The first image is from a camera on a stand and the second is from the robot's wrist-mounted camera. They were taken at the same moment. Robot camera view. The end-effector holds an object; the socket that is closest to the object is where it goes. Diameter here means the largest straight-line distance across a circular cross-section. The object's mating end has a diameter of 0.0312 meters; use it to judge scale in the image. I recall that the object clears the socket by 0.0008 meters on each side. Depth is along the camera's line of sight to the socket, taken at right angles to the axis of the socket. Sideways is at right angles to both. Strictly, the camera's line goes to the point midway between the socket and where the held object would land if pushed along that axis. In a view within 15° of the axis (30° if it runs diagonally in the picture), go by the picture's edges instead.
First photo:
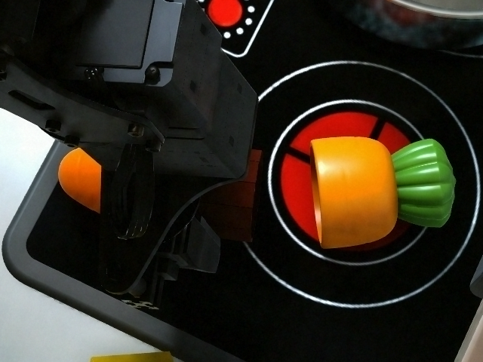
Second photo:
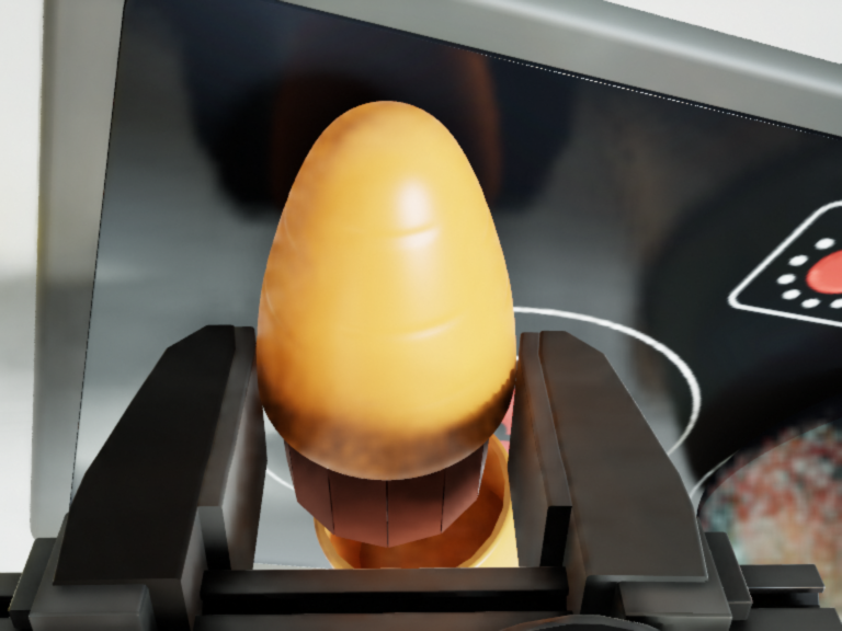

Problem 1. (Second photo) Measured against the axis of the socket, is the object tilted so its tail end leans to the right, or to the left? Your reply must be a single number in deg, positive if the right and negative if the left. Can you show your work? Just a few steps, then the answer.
Leading end at (387, 456)
50 mm back along its center line: (387, 238)
If it were straight, that would be at (288, 250)
The difference has a component of 93.8 px to the right
At about 8.22 px/mm, that's 93.8 / 8.22 = 11.4 mm
Its tail end leans asin(11.4 / 50) = 13° that way, so its leading end points to the left
So: 13
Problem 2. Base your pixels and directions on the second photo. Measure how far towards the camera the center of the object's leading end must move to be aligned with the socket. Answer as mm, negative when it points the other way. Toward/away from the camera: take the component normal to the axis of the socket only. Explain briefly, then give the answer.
The second photo: leading end at (387, 456), socket at (412, 493)
The first photo: leading end at (257, 196), socket at (316, 194)
Let g be the gap along the axis, d the offset away from the second photo's camera, and s the offset to the right in the second photo
s ≈ -1.1 mm
In the second photo it looks 7.0 mm out along the axis: 0.52 g + 0.86 d + 0.01 s = 7.0
In the first photo it looks 19.7 mm out along the axis: 1.0 g + 0.04 d + 0.03 s = 19.7
Solving: g = 19.9 mm, d = -3.9 mm
So: -3.9
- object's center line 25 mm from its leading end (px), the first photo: (184, 186)
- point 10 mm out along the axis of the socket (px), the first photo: (286, 197)
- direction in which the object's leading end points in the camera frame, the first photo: [0.99, 0.13, -0.07]
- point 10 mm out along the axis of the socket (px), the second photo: (399, 466)
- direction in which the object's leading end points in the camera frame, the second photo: [-0.03, 0.64, 0.77]
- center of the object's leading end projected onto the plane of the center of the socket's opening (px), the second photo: (414, 513)
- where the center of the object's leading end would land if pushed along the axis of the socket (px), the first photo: (316, 190)
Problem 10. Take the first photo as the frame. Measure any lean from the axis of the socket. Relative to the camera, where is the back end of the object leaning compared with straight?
Away from the camera
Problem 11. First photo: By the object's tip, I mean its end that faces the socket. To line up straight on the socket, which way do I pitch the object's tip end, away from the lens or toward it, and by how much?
Away from the lens, 4°
